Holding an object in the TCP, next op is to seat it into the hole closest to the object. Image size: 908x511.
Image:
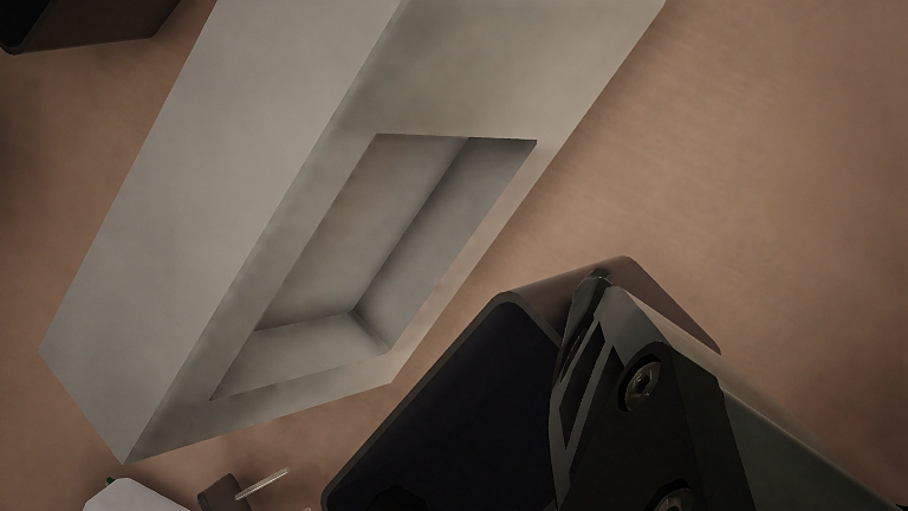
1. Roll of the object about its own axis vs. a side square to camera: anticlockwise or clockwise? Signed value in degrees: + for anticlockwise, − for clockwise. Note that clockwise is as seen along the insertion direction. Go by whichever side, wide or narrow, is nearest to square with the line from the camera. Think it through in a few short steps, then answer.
Across its leading end, its midline runs from (393, 457) to (568, 264)
Square to the camera, that would run from (364, 466) to (584, 269)
So it's rolled about 29° anticlockwise
Answer: 29
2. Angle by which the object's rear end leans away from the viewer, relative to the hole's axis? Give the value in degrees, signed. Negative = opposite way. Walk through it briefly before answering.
Leading end at (475, 367)
10 mm back along its center line: (512, 409)
If it were straight, that would be at (513, 406)
The difference has a component of 1.1 px away from the viewer
At about 1.25 px/mm, that's 1.1 / 1.25 = 0.9 mm
Its rear end leans asin(0.9 / 10) = 5° that way, so its leading end points toward the viewer
Answer: 5
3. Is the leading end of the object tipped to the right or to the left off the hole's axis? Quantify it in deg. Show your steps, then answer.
Leading end at (475, 367)
10 mm back along its center line: (512, 409)
If it were straight, that would be at (513, 406)
The difference has a component of 2.1 px to the left
At about 5.69 px/mm, that's 2.1 / 5.69 = 0.4 mm
Its rear end leans asin(0.4 / 10) = 2° that way, so its leading end points to the right
Answer: Right, 2°
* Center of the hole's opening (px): (383, 263)
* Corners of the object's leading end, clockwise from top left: (503, 284), (619, 249), (456, 424), (314, 499)
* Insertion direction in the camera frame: [-0.66, -0.66, 0.36]
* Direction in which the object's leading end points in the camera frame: [-0.65, -0.71, 0.27]
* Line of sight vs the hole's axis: 67°
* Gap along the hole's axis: 27.2 mm
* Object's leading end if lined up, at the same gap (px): (479, 363)
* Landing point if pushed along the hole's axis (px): (379, 266)
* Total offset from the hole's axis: 1.0 mm
